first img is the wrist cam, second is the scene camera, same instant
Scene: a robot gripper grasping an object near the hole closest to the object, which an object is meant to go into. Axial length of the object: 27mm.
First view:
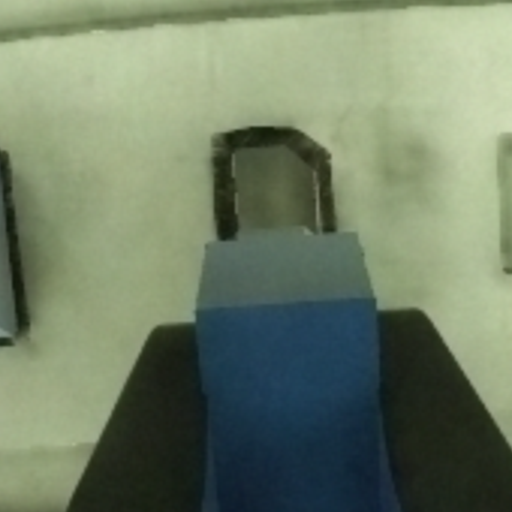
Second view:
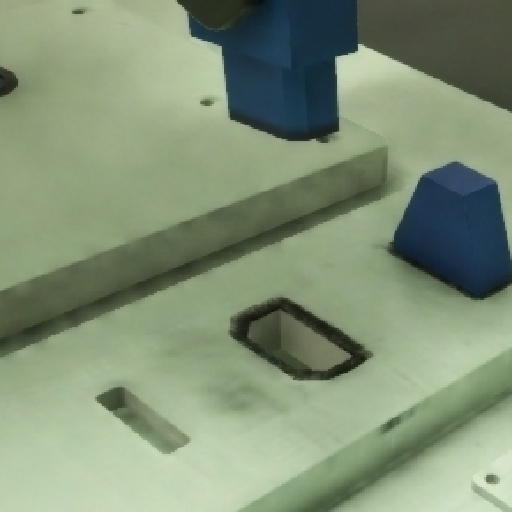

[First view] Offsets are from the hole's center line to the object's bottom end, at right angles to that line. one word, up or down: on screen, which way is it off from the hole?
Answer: down
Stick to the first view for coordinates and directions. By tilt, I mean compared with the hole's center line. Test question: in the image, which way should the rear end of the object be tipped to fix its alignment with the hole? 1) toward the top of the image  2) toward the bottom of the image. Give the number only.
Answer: 1
